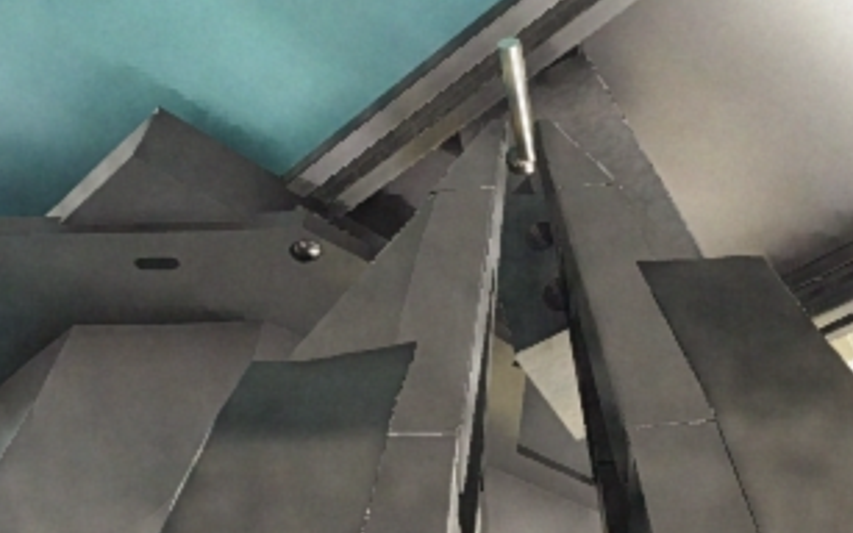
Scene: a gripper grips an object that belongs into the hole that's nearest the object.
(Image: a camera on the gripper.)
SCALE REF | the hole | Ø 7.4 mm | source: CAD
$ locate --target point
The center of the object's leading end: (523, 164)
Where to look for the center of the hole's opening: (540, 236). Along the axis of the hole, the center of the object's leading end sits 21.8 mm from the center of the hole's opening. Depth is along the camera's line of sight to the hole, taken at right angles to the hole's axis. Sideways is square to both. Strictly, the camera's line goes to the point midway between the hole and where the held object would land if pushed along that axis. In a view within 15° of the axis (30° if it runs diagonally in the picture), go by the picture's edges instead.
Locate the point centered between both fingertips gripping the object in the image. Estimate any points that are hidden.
(522, 135)

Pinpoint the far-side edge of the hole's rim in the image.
(534, 224)

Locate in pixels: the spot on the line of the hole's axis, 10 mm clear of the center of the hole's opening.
(524, 208)

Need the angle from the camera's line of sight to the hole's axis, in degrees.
41 degrees

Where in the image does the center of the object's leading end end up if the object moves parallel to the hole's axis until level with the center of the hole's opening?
(559, 228)

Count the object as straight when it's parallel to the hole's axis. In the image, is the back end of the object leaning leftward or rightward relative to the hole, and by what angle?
Rightward, 15°

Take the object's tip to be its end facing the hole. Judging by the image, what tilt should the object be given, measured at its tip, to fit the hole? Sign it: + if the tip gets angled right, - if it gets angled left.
15°

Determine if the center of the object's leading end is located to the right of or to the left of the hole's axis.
Right
